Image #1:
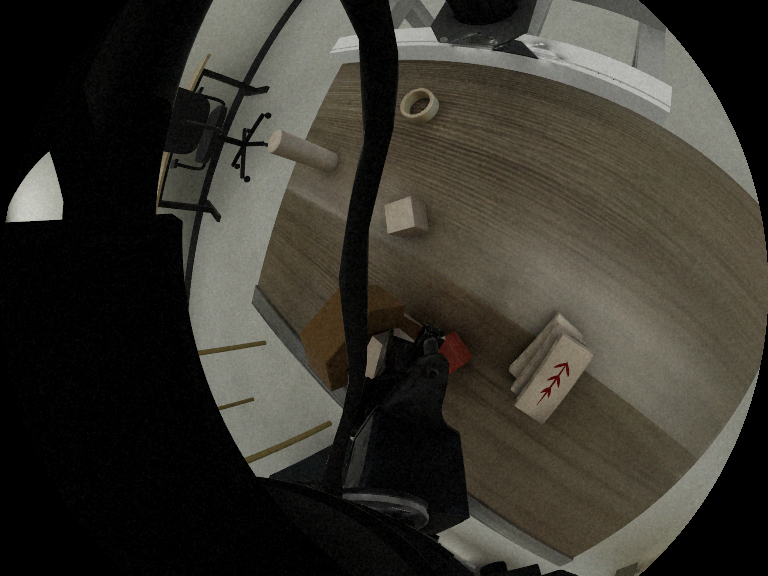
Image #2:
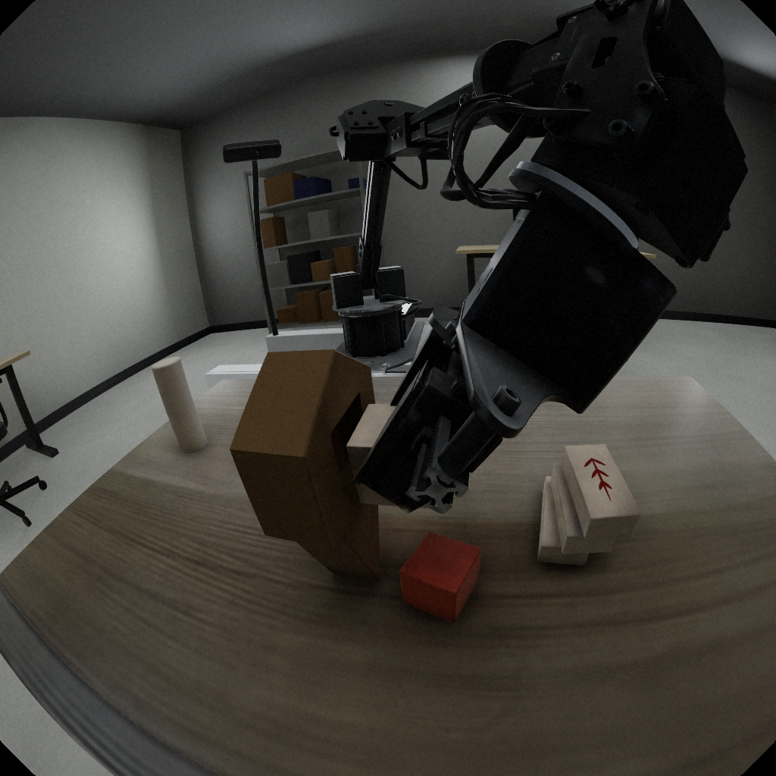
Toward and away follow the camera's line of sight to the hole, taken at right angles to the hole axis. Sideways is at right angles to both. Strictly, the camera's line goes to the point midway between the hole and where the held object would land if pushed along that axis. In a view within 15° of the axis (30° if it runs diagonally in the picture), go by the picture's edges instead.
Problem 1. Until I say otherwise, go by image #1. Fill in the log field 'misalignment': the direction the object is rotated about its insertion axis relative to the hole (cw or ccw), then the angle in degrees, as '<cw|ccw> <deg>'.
ccw 3
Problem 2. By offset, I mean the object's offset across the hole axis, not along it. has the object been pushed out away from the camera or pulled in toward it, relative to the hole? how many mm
pushed out away from the camera, 2 mm
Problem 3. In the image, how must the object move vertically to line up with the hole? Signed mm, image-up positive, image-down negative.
-5 mm
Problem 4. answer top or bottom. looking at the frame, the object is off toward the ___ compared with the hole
top
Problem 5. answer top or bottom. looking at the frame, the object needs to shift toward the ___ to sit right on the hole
bottom
